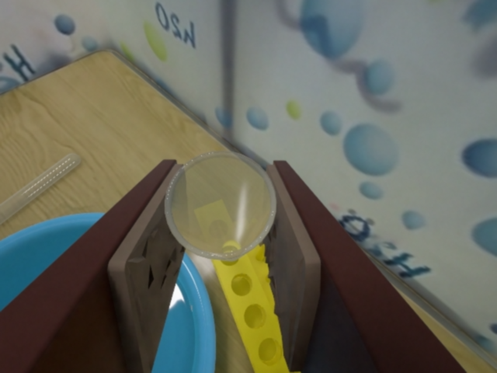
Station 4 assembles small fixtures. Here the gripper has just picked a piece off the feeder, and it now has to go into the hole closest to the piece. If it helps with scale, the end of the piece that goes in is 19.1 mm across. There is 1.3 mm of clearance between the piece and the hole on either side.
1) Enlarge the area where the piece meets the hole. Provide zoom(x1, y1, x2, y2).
zoom(160, 190, 260, 290)
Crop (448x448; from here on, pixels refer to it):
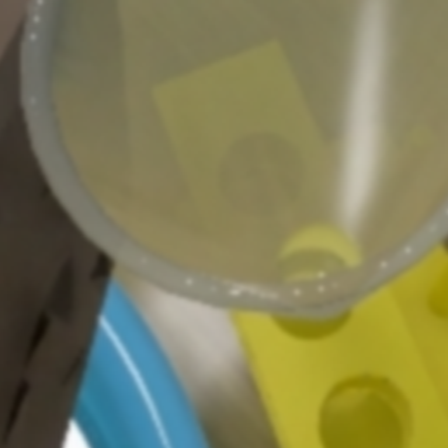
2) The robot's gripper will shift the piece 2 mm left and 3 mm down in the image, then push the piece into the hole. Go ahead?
Not yet. That move goes the wrong way. Swing the piece's upper end 11° up in the image, pivoting on its lower end. Move the piece 2 mm left and 3 mm up in the image. Then guide it straight in.
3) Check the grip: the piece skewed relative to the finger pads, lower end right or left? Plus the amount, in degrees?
0°
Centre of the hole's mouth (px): (311, 292)
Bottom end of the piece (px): (320, 271)
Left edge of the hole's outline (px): (265, 291)
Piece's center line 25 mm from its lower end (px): (319, 265)
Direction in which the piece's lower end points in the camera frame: [-0.05, 0.29, 0.96]
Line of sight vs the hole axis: 12°
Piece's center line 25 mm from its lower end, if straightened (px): (323, 240)
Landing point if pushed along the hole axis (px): (318, 303)
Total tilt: 11°
